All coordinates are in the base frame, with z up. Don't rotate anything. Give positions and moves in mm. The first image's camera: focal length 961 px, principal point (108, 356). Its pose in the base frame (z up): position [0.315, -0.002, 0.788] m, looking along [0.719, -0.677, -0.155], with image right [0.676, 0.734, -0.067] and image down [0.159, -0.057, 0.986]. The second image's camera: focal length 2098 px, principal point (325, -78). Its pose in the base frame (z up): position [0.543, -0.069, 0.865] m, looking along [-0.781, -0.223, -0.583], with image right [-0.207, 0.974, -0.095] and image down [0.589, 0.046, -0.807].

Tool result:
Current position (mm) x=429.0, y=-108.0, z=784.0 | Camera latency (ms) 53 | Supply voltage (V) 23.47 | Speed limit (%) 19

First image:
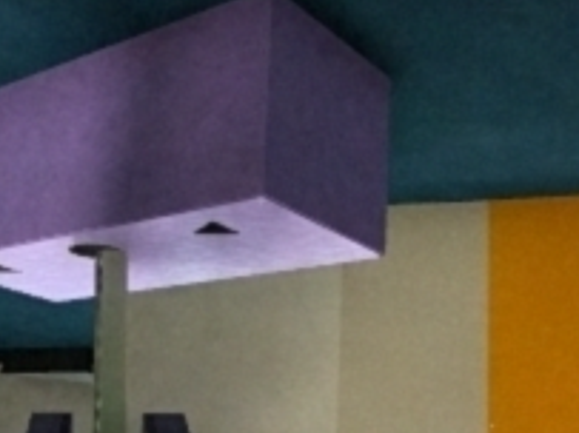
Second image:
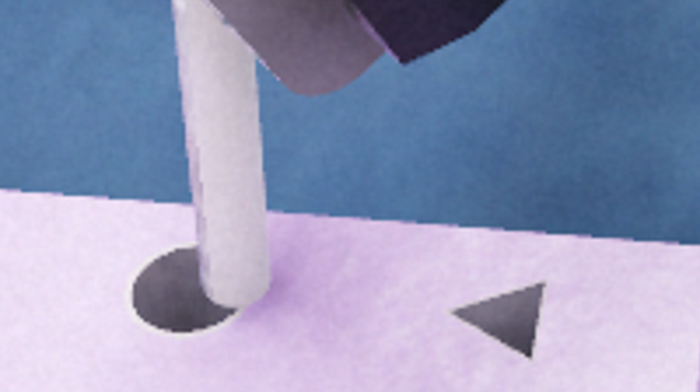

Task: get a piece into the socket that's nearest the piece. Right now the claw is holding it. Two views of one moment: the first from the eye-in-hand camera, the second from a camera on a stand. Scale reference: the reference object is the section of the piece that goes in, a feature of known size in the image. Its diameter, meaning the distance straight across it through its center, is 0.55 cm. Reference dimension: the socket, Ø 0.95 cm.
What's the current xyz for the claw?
x=429.0, y=-108.0, z=784.0

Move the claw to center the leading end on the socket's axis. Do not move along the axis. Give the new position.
x=429.1, y=-112.0, z=784.0
